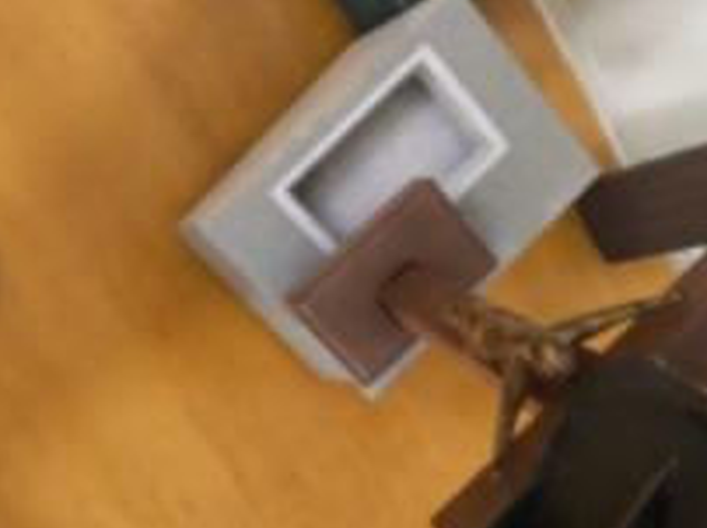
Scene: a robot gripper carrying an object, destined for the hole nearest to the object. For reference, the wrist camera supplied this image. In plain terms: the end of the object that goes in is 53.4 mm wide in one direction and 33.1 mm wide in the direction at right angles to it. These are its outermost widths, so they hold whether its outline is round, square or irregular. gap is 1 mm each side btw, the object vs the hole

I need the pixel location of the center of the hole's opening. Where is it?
x=393, y=168

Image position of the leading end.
x=385, y=278

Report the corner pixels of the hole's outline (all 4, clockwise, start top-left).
x=284, y=189, x=421, y=58, x=496, y=149, x=366, y=276

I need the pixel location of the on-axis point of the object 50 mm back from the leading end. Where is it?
x=440, y=304

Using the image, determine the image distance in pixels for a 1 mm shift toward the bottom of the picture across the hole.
3.4

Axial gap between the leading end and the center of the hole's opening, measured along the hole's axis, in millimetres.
Unclear at this size: about 0 to 25 mm. A closer look would settle it.

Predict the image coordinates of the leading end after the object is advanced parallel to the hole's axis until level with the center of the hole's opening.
x=377, y=274

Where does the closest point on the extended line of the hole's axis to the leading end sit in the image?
x=402, y=169

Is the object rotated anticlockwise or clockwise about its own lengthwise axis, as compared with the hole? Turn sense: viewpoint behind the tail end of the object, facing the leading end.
clockwise
